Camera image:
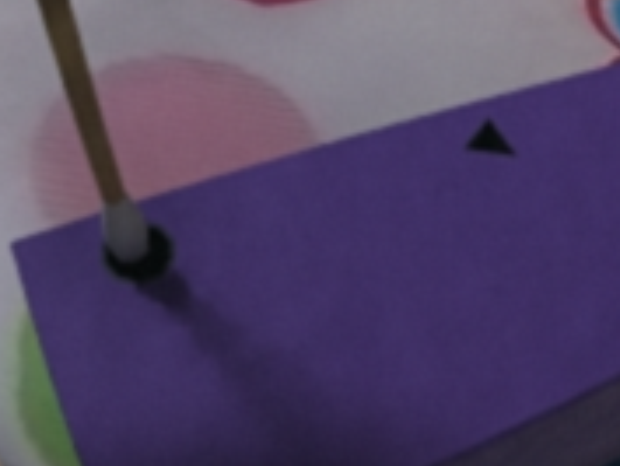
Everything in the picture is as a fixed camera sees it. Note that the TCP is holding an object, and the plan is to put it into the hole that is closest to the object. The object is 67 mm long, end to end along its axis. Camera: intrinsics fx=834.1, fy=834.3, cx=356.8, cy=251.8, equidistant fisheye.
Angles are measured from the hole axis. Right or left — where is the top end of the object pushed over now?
It is pushed over to the left.
